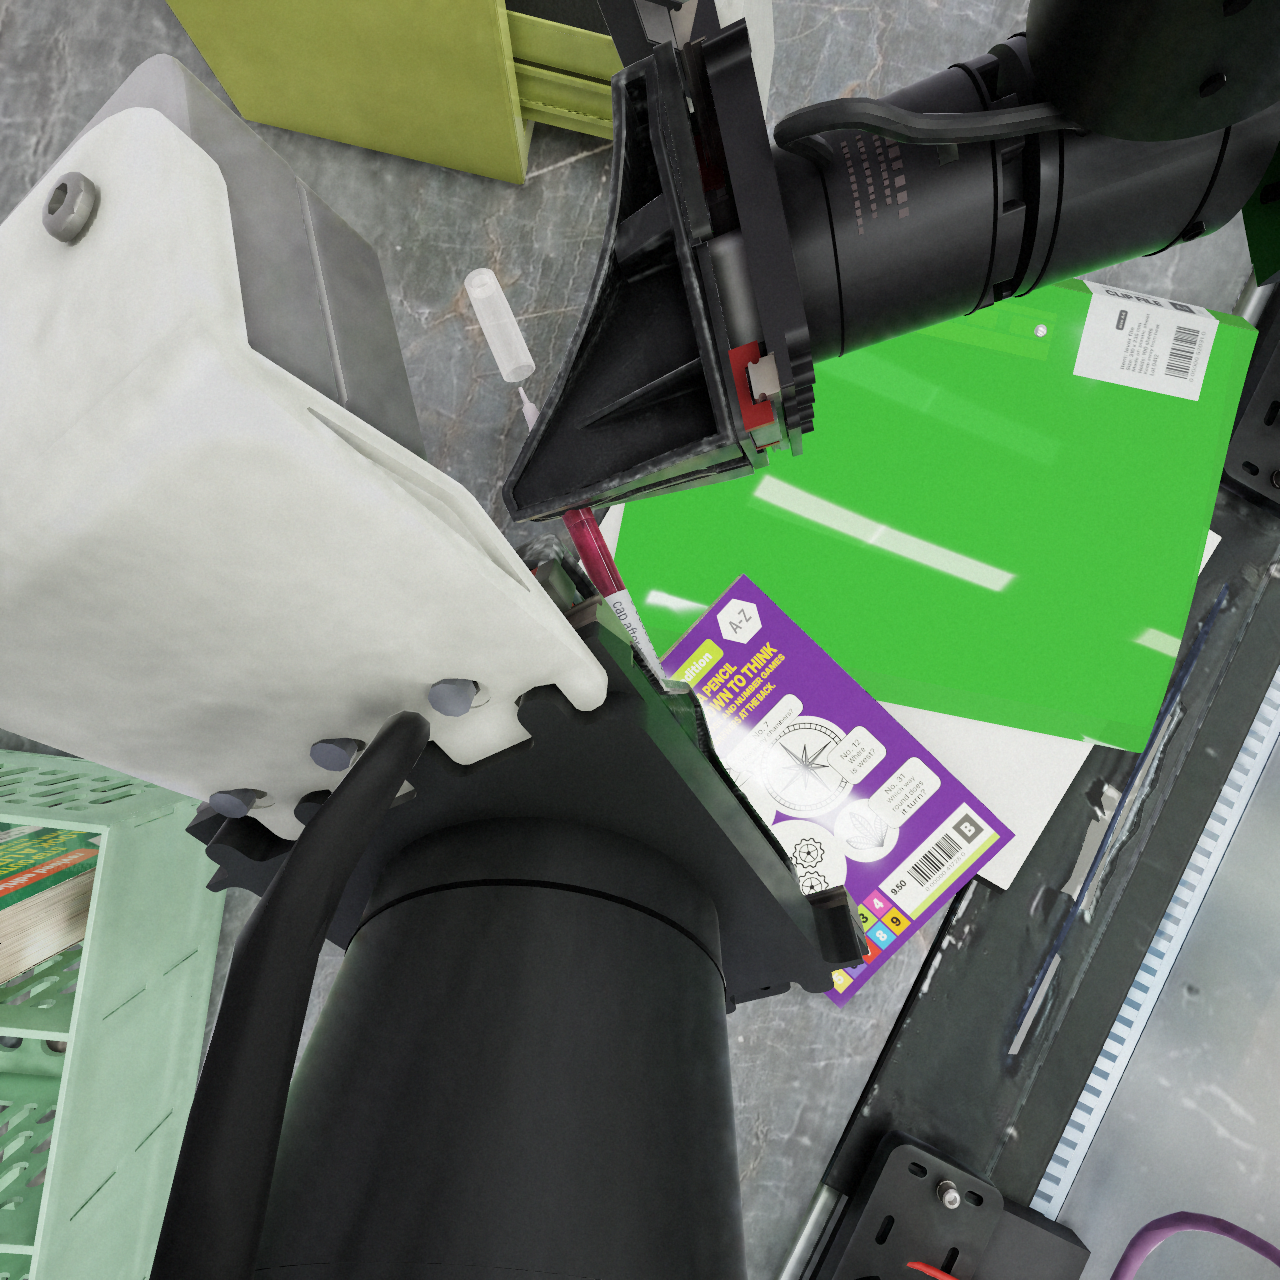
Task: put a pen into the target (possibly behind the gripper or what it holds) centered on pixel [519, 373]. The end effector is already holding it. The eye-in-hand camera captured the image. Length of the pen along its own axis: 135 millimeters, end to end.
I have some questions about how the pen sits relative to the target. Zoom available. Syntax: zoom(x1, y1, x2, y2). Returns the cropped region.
zoom(460, 340, 560, 440)
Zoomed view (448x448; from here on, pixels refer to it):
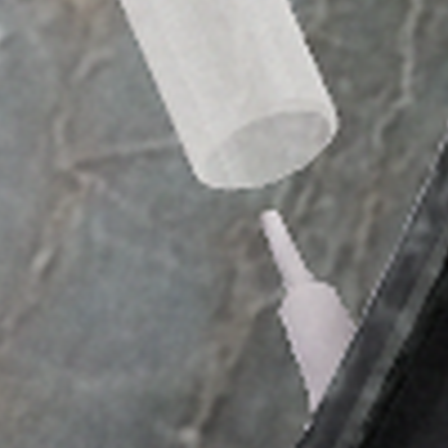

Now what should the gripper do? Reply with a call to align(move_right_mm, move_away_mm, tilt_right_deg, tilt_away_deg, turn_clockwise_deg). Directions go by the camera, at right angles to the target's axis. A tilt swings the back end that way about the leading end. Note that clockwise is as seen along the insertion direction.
align(1.9, -1.0, -1, 1, 0)

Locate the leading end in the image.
(268, 215)

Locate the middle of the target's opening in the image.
(267, 149)

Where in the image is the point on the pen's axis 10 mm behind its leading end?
(323, 336)

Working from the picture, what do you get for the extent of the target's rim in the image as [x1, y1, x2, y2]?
[204, 108, 330, 188]

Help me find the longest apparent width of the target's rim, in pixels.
135

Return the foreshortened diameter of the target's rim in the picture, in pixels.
64

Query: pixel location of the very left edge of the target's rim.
(205, 175)

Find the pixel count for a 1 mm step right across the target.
13.4

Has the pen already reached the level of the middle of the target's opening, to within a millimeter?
no

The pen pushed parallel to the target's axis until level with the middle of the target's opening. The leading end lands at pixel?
(247, 164)

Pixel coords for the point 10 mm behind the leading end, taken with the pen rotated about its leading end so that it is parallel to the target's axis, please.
(321, 338)
